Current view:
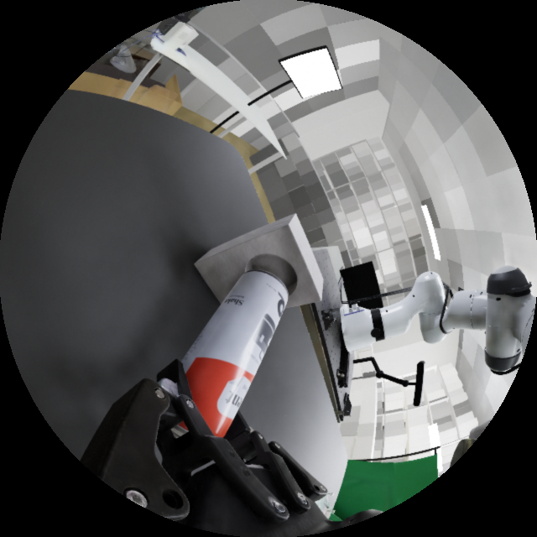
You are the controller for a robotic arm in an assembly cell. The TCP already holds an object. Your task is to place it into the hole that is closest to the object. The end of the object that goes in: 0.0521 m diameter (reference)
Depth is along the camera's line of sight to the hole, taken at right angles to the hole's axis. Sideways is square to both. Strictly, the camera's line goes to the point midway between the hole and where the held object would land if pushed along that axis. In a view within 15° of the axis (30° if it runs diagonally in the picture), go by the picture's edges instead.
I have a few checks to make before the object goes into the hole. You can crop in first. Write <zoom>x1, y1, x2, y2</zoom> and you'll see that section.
<zoom>100, 210, 420, 530</zoom>
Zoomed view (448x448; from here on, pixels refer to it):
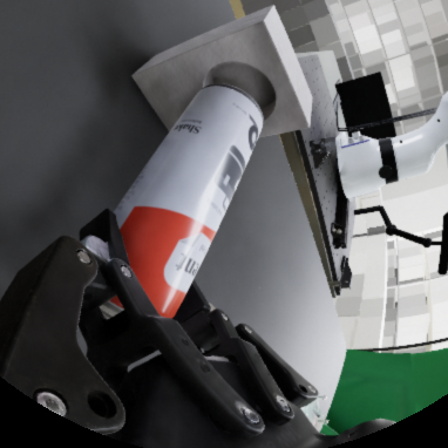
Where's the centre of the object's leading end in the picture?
(229, 111)
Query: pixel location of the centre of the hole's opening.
(238, 95)
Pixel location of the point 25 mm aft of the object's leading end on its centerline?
(215, 136)
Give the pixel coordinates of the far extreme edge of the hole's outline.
(225, 120)
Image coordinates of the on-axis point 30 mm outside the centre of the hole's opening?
(224, 122)
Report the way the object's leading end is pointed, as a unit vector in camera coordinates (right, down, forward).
[0.36, -0.59, 0.72]
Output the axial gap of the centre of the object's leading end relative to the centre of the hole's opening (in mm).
4.7
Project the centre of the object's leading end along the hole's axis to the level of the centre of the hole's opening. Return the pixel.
(231, 107)
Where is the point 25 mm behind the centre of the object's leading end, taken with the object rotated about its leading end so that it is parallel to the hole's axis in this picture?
(217, 134)
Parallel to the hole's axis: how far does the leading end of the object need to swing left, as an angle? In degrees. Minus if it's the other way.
2
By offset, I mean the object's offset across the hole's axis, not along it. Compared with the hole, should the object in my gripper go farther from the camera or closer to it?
It should go closer to the camera.
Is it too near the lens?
No
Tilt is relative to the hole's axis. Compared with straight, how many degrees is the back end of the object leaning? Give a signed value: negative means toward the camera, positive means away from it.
+8°
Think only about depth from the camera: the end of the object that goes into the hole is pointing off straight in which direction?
Toward the camera
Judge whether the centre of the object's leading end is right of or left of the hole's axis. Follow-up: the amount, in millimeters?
0.5 mm left
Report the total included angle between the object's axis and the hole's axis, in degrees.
8
